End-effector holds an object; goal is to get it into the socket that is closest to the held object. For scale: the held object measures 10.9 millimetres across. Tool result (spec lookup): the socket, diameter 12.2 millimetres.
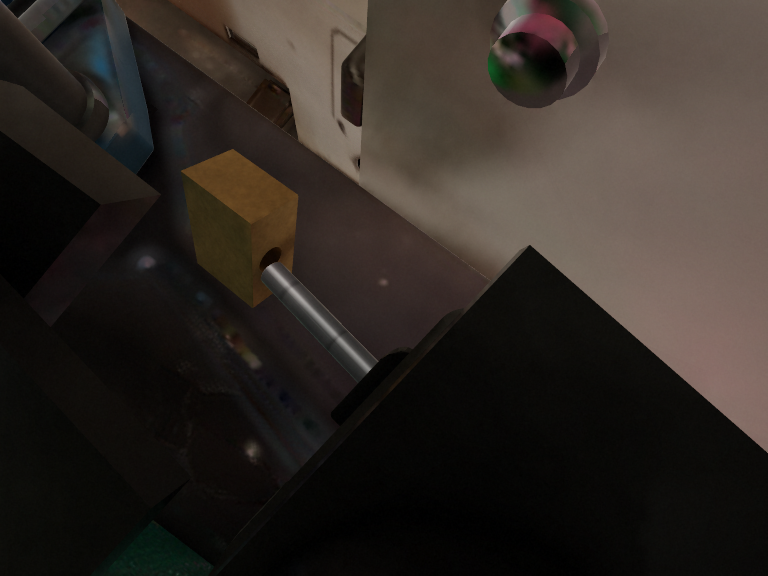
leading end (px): (270, 271)
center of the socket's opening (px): (270, 259)
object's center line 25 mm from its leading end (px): (310, 312)
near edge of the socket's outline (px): (264, 254)
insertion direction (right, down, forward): [-0.79, -0.57, 0.23]
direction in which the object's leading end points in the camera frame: [-0.70, -0.67, 0.24]
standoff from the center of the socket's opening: 2.7 mm
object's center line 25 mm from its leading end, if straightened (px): (316, 306)
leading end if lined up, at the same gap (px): (275, 263)
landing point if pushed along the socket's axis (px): (265, 267)

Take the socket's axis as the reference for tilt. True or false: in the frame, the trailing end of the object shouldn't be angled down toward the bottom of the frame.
True

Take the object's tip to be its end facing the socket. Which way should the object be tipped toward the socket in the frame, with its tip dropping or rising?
dropping
